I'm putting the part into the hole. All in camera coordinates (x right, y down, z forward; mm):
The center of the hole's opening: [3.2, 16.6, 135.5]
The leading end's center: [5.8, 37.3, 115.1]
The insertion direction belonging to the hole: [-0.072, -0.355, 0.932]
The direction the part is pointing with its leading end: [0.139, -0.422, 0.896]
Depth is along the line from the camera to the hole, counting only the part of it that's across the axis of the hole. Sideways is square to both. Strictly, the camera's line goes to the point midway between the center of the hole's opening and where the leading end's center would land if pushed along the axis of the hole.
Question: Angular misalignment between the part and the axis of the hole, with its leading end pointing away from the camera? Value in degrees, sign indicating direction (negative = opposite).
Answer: -2
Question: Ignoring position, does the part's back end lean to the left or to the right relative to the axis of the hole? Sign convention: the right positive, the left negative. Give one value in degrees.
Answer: -13
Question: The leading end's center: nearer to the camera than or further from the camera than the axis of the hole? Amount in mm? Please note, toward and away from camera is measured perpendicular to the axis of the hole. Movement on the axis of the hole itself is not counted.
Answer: Further, 12.0 mm
